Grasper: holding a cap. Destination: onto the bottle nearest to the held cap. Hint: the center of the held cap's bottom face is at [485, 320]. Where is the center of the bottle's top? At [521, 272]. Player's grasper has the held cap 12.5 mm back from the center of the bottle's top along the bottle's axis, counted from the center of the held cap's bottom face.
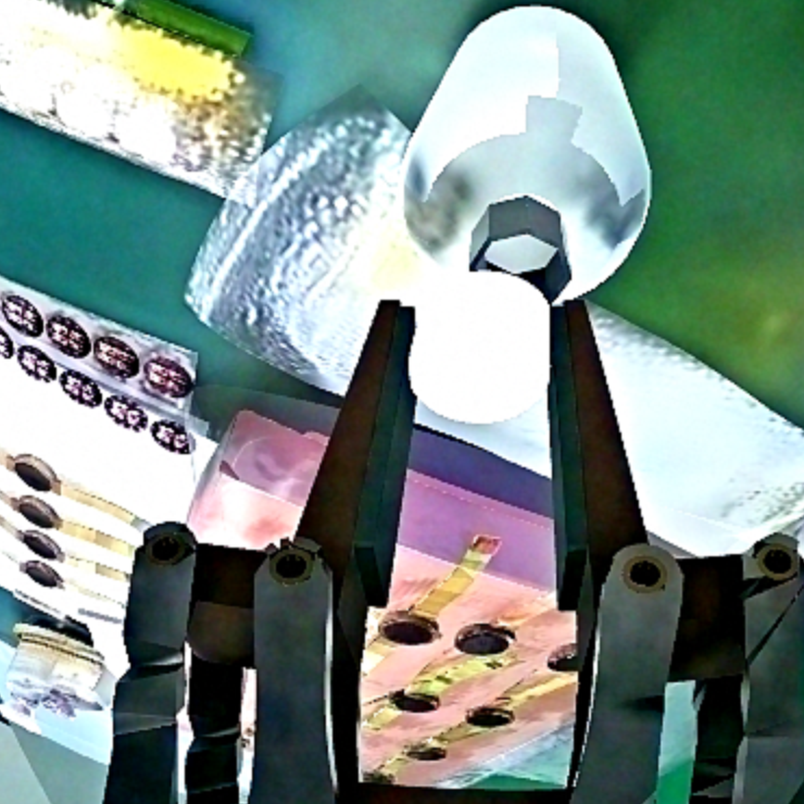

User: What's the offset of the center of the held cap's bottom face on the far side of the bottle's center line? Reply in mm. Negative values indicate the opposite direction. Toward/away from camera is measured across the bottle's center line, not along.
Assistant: +4.0
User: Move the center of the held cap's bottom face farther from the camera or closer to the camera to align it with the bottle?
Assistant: Closer
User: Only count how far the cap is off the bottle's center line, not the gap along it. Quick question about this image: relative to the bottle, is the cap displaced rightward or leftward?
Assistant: It's displaced leftward.
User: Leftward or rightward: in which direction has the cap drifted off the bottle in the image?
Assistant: Leftward
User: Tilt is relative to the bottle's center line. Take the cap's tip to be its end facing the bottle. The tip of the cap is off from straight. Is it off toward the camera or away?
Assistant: toward
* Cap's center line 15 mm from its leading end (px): [483, 373]
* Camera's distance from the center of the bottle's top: 16.0 cm
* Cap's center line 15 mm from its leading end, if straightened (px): [483, 367]
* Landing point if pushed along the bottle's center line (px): [487, 286]
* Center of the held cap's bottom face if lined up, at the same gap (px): [521, 305]
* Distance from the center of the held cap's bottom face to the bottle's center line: 8.6 mm
